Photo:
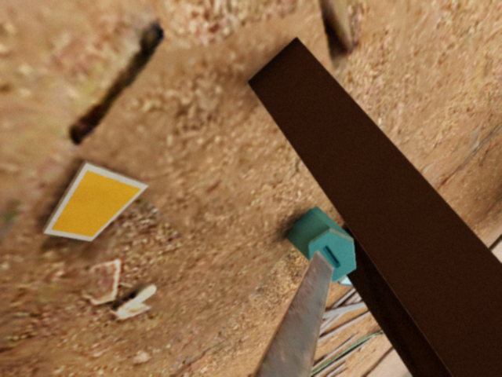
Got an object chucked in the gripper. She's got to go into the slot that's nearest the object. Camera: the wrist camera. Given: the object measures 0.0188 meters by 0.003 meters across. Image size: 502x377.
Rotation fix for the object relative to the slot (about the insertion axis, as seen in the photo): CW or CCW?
CW
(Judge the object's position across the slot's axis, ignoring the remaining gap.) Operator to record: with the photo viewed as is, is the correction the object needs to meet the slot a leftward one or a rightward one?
Rightward
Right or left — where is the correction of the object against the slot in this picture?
Right
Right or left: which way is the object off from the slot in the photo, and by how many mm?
Left, 4 mm
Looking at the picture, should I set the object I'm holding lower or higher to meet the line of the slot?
lower
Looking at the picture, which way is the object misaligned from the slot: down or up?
Up
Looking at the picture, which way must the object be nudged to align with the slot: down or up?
Down
